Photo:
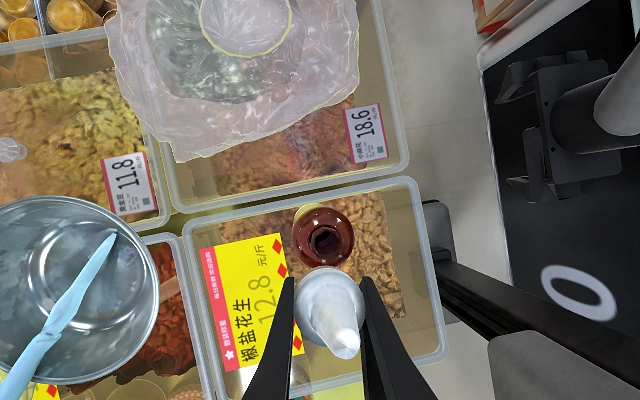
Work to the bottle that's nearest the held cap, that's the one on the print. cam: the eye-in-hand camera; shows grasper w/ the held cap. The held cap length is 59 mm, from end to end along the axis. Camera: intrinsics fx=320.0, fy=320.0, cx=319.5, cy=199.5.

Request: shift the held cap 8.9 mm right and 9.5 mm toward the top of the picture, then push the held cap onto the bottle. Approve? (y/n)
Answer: No. Swing the held cap's rear end 7 deg toward the bottom of the picture, pivoting on its leading end. Then make that move, and slide it straight on.
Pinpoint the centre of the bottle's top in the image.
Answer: [327, 245]
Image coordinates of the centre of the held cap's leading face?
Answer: [325, 298]
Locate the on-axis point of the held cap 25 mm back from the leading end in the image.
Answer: [331, 313]
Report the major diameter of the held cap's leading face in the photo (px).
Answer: 67
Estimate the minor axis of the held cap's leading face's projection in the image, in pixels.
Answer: 64
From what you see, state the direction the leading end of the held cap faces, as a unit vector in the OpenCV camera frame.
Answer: [-0.08, 0.10, 0.99]
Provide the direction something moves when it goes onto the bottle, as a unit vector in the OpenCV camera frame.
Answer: [-0.07, -0.02, 1.00]
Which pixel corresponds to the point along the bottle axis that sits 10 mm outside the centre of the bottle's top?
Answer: [328, 247]
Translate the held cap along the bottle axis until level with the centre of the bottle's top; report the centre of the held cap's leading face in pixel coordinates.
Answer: [314, 258]
